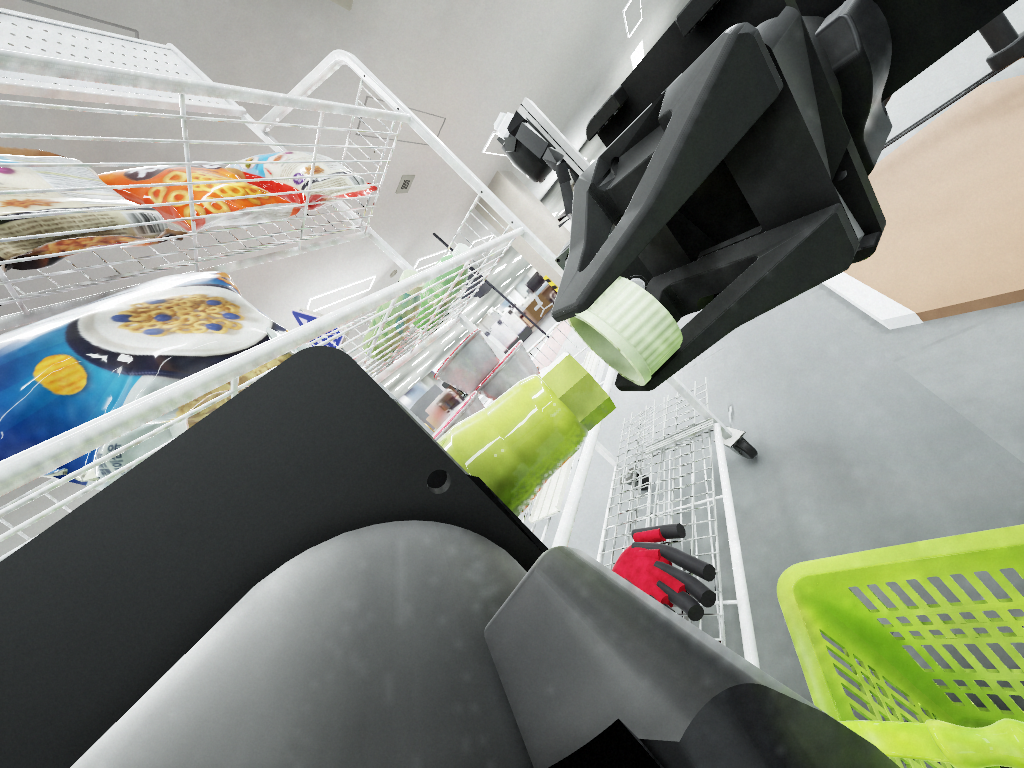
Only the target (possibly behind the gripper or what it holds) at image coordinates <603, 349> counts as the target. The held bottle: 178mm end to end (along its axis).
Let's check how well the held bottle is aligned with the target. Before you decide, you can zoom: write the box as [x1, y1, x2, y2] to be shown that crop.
[430, 240, 730, 540]
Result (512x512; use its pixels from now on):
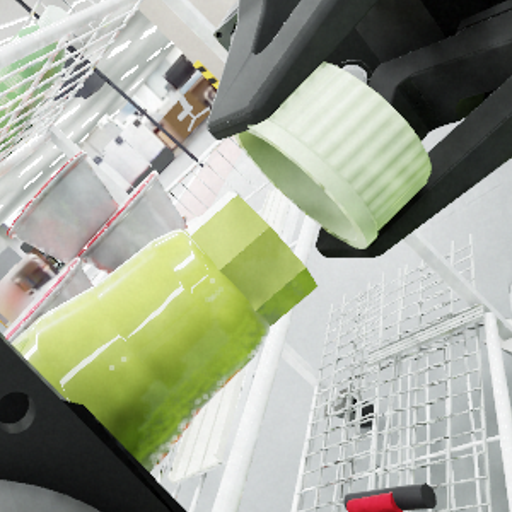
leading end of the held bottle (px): (272,237)
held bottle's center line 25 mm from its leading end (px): (182,316)
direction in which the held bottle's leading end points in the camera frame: [0.74, -0.67, -0.10]
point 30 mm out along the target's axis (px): (180,304)
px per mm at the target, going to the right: 5.6
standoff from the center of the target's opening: 8 mm
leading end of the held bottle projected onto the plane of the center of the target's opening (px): (300,208)

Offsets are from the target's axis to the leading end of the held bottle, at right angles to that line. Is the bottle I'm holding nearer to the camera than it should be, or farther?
It's farther than it should be.

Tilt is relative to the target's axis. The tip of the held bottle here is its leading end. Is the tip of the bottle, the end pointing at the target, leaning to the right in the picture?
Yes

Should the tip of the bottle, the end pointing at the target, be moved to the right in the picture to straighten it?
No

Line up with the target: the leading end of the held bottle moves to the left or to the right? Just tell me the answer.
left

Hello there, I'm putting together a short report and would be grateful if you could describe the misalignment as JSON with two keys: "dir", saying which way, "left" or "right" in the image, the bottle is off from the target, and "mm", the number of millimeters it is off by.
{"dir": "right", "mm": 4}
